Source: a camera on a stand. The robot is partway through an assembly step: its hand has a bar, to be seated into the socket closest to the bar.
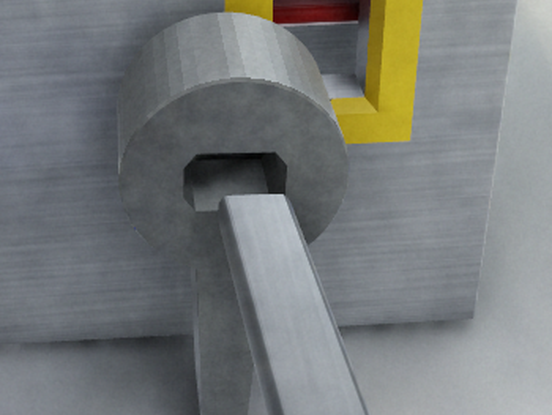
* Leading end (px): [252, 206]
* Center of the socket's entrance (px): [235, 182]
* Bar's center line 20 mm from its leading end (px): [277, 287]
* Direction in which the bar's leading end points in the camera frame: [-0.09, -0.42, 0.90]
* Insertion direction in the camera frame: [-0.06, -0.50, 0.86]
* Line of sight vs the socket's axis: 34°
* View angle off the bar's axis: 31°
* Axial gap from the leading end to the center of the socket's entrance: 5 mm
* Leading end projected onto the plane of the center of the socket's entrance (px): [248, 184]
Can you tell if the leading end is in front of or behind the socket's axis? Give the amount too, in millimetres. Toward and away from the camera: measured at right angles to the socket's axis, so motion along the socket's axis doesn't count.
1 mm behind
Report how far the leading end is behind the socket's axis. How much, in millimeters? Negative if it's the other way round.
1
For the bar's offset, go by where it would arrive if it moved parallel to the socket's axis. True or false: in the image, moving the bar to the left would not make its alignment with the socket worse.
True
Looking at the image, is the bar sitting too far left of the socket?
No
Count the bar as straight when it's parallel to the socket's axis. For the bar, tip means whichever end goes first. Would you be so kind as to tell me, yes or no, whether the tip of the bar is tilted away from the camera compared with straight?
Yes
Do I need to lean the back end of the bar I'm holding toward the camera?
No.
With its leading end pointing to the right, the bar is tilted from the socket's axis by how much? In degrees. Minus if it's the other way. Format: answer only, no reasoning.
-3
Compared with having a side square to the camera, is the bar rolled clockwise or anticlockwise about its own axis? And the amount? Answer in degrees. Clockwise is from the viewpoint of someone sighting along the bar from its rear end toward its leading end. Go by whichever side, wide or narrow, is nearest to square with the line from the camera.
18° clockwise
